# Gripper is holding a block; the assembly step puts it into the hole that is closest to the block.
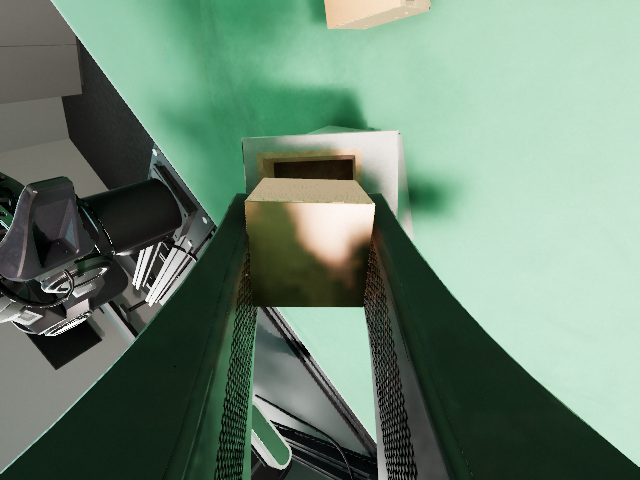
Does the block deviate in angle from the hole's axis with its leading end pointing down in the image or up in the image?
up
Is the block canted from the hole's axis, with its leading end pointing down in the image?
no
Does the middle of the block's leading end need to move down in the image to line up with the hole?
no
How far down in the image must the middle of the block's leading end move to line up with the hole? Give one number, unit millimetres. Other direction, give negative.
-6
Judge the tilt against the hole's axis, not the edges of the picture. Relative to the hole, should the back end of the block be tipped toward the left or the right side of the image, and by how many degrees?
Toward the left side, 5.5 degrees
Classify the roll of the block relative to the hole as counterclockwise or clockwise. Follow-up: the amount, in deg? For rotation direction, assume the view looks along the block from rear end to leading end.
4.4° clockwise
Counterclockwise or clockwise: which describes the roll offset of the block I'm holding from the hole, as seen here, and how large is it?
Clockwise, 4.4°.
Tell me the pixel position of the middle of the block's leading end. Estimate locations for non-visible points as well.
(309, 221)
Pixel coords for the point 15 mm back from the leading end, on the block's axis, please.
(309, 237)
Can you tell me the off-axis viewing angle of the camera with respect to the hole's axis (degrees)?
6.2
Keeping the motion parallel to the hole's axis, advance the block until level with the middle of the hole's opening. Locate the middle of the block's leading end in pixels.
(310, 219)
